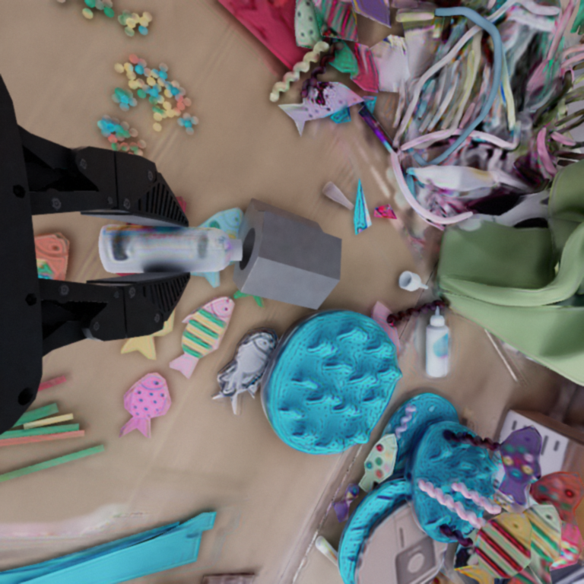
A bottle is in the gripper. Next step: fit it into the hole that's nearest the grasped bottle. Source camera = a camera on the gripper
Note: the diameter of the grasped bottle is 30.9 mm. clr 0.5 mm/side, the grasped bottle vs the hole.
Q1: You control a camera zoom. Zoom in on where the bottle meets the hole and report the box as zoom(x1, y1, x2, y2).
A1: zoom(60, 110, 300, 350)
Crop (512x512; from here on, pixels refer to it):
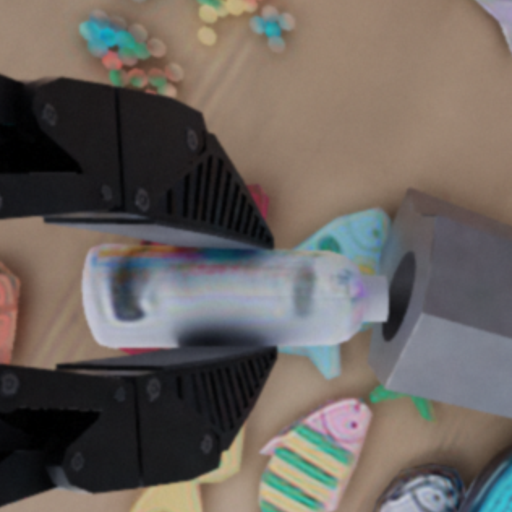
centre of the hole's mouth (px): (398, 296)
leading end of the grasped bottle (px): (385, 298)
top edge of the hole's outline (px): (410, 250)
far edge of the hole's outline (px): (387, 293)
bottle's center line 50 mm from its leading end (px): (227, 297)
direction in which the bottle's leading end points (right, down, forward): [0.95, -0.04, 0.30]
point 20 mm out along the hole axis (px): (340, 279)
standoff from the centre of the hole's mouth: 3.4 mm
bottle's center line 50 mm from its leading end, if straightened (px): (231, 253)
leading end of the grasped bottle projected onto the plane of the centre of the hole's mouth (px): (394, 301)
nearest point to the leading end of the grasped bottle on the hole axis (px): (388, 293)

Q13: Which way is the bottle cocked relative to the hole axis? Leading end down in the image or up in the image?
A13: up

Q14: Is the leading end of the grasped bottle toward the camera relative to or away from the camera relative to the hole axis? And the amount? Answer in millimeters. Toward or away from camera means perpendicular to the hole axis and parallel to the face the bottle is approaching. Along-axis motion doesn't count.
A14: Unclear from this view: probably between 0.0 mm and 10.0 mm away. I'd look again from closer, or from another side.

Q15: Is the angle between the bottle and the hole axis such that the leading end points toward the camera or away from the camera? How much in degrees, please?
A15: toward, 4.8°

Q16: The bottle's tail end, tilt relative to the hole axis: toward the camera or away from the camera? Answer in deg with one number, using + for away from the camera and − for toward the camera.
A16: 4.8
